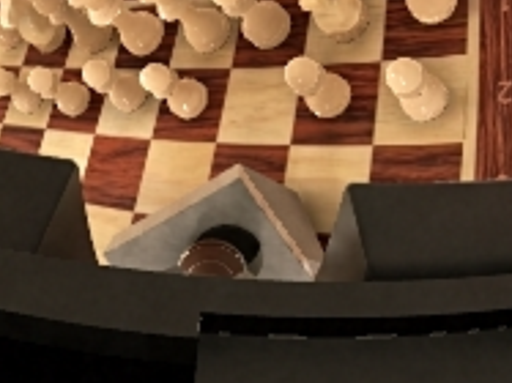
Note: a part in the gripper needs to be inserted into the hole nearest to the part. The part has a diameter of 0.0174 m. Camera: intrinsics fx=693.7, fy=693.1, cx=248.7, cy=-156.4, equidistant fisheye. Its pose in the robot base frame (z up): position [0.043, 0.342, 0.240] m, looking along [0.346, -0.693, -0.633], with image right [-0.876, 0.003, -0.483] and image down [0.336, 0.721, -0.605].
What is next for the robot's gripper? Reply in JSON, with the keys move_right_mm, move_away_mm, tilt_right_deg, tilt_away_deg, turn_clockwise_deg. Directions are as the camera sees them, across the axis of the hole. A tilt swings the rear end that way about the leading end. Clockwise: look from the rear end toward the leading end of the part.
{"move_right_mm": 3.8, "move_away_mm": -2.9, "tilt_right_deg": 0, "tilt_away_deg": 1, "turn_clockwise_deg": 0}
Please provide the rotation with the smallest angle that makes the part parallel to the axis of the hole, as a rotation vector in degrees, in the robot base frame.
[-1, 0, 0]
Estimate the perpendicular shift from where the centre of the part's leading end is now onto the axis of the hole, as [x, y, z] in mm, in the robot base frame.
[-4.1, -2.5, -0.9]
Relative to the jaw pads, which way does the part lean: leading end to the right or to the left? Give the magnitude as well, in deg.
Hard to tell from this view: probably between 14° left and 16° right. I'd look again from closer, or from another side.
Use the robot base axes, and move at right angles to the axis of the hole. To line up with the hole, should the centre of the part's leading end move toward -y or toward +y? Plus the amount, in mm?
-y, 2.5 mm
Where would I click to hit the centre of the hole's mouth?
(227, 257)
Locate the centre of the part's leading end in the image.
(212, 268)
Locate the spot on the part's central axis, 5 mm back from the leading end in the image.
(211, 274)
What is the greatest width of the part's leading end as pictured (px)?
67 px
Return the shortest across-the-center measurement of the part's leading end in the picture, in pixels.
59 px
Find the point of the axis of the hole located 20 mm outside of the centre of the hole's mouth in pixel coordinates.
(227, 282)
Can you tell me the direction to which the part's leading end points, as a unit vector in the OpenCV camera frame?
[-0.02, 0.29, 0.96]
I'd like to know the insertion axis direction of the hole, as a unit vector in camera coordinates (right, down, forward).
[-0.02, 0.28, 0.96]
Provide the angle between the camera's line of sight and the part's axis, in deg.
19°
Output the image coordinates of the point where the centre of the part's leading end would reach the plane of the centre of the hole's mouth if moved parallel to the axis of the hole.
(212, 266)
